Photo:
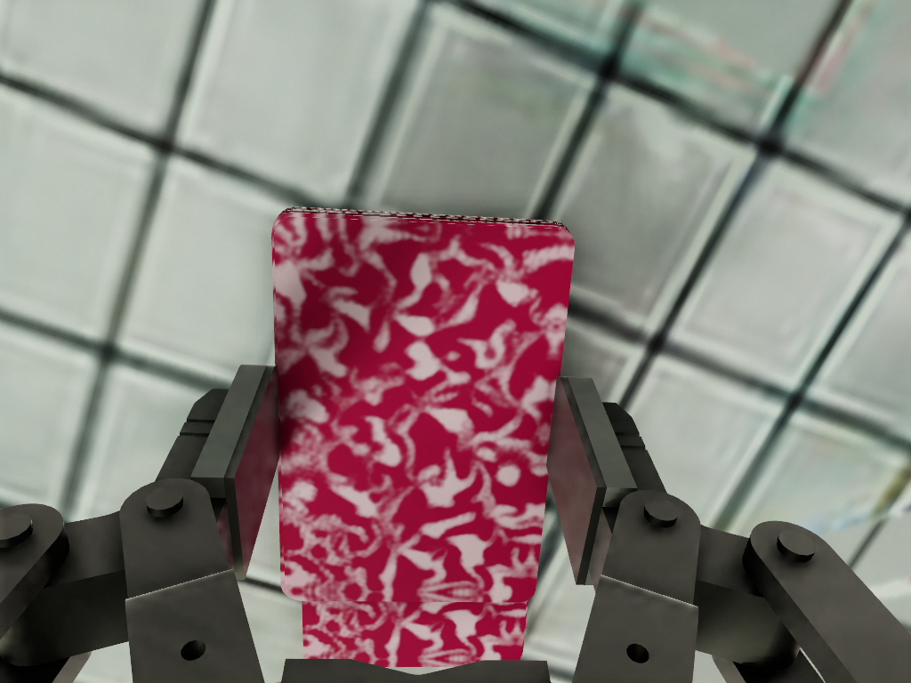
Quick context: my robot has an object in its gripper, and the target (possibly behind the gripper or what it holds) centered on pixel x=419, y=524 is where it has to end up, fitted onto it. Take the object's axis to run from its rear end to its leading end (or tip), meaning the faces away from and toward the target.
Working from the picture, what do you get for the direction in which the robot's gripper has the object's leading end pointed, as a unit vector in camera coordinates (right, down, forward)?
[-0.06, -0.34, 0.94]

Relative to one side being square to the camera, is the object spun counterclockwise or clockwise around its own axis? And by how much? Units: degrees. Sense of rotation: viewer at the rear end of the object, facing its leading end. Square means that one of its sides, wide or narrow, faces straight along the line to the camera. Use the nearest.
clockwise, 3°

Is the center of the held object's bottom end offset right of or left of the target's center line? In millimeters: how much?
left, 0.3 mm

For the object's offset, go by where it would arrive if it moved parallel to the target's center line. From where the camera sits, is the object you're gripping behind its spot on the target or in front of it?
In front

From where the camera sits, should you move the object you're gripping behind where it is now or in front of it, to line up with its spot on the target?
Behind

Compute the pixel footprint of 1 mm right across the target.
4.1

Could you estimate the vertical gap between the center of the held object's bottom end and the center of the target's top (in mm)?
9.7 mm

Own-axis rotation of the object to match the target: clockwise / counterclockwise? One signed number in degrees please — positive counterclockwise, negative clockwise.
1

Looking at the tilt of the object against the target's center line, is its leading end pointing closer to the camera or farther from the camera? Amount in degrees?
0°

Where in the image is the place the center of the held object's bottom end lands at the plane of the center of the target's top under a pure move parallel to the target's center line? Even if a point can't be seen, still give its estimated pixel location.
x=416, y=400

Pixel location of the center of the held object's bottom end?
x=416, y=418
